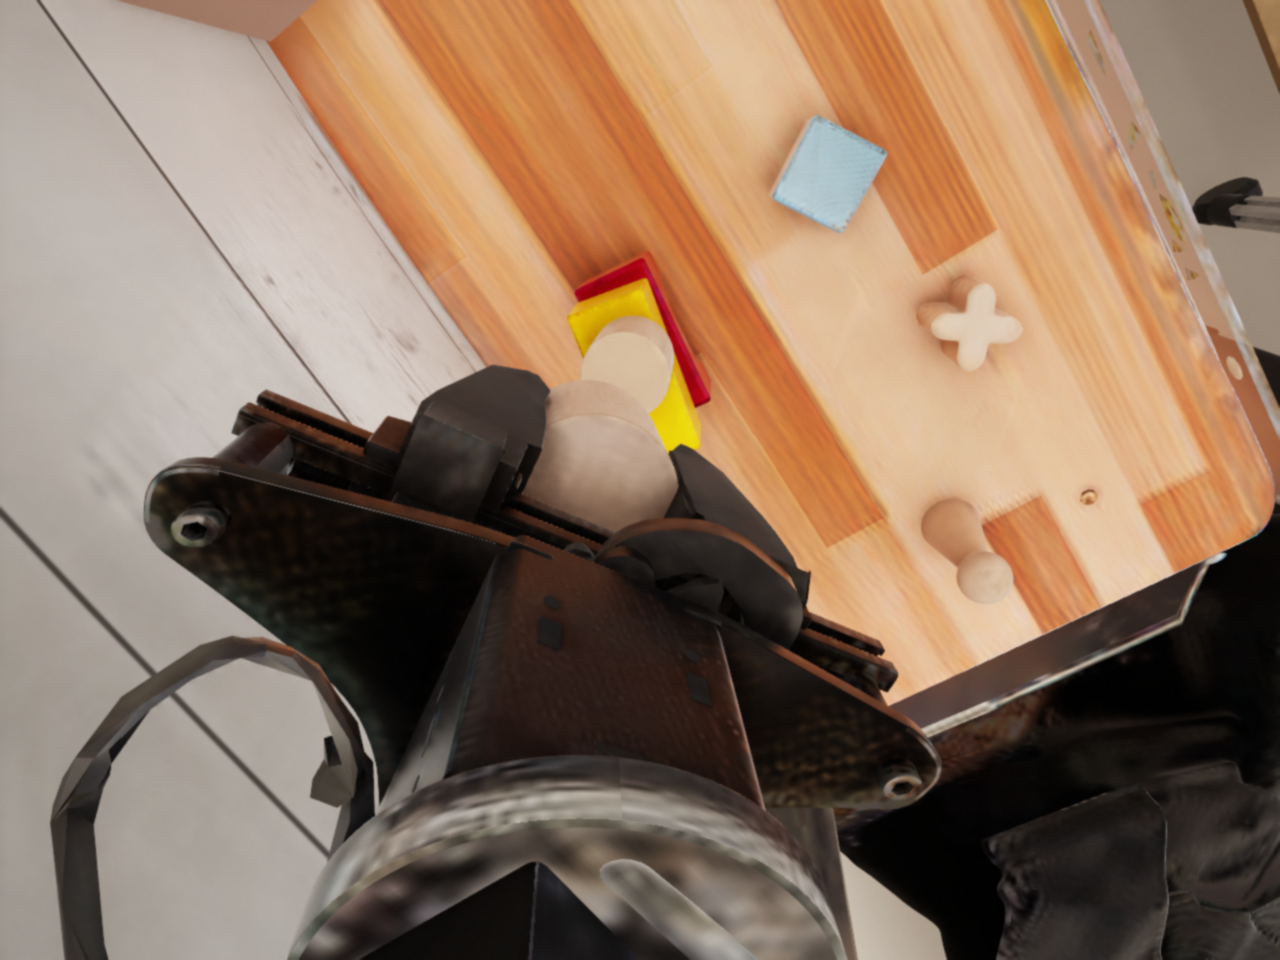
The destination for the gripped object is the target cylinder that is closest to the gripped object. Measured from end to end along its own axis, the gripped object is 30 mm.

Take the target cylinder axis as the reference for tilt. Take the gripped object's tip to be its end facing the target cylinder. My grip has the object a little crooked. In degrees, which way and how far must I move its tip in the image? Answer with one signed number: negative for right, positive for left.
-10°
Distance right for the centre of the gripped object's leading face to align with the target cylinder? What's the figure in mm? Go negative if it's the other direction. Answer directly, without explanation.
-2
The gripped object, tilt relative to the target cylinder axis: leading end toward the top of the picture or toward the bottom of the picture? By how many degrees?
3° down
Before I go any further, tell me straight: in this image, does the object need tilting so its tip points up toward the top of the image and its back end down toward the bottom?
Yes
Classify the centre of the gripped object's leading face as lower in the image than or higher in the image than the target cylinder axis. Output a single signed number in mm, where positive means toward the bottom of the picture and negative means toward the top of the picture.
-9
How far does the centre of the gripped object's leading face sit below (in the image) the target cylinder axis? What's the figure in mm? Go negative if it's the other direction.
-9
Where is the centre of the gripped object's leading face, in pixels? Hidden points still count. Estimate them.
(586, 451)
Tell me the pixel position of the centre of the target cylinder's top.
(624, 376)
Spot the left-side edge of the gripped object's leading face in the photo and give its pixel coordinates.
(512, 452)
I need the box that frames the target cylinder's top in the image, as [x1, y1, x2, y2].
[579, 331, 669, 419]
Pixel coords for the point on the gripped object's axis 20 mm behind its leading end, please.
(590, 481)
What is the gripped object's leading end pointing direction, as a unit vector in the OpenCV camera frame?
[-0.10, -0.30, 0.95]
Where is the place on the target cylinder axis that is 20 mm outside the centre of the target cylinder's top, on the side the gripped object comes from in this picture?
(618, 392)
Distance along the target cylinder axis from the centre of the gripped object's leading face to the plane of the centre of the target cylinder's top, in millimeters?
Unclear from nearly end-on: about 92 to 119 mm. A side view would settle it.
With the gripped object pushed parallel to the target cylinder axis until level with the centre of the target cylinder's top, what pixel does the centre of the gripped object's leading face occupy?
(632, 347)
